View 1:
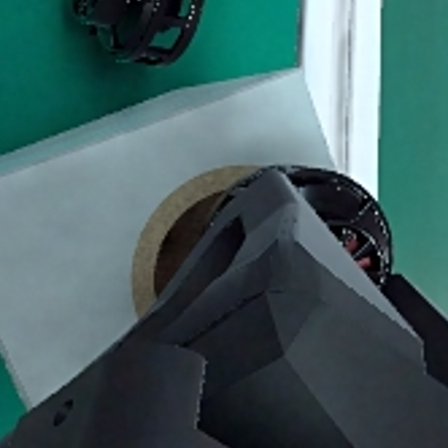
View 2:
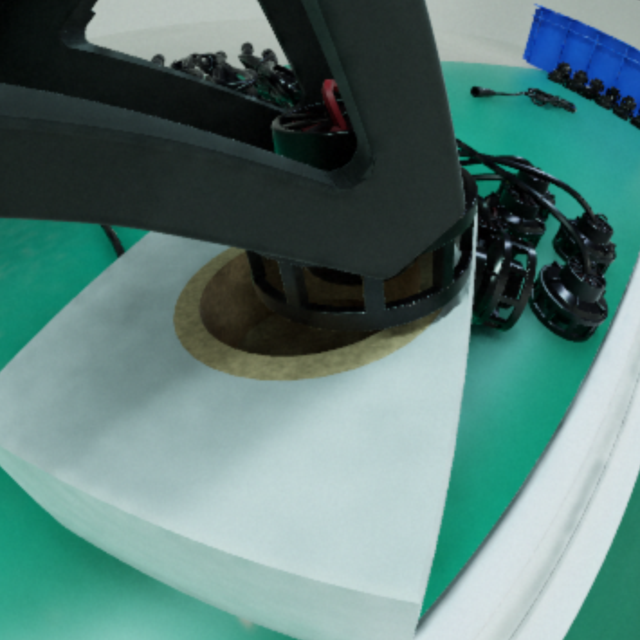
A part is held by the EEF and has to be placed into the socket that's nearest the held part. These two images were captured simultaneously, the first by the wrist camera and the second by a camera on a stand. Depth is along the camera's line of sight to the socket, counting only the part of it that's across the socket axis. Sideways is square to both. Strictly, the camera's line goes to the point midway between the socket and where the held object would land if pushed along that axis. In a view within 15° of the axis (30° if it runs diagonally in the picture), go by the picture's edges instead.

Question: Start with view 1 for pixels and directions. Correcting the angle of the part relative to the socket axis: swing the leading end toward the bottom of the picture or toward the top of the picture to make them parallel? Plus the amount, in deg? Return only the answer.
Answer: Down, 1°

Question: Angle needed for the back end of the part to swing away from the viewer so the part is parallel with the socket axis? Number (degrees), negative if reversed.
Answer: -3

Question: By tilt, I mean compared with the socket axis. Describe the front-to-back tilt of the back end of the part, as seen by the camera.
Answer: Leaning away from the camera

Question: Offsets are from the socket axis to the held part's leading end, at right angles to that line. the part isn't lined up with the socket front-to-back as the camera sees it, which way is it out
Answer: back, away from the camera

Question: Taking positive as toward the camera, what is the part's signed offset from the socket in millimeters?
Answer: -3.7 mm
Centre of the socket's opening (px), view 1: (245, 278)
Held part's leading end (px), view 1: (283, 251)
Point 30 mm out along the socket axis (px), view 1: (294, 308)
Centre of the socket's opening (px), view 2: (307, 279)
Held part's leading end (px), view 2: (361, 257)
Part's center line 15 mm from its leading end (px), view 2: (352, 178)
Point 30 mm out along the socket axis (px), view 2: (275, 114)
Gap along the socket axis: 3.2 mm
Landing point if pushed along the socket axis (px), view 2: (362, 273)
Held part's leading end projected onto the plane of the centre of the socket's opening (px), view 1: (278, 249)
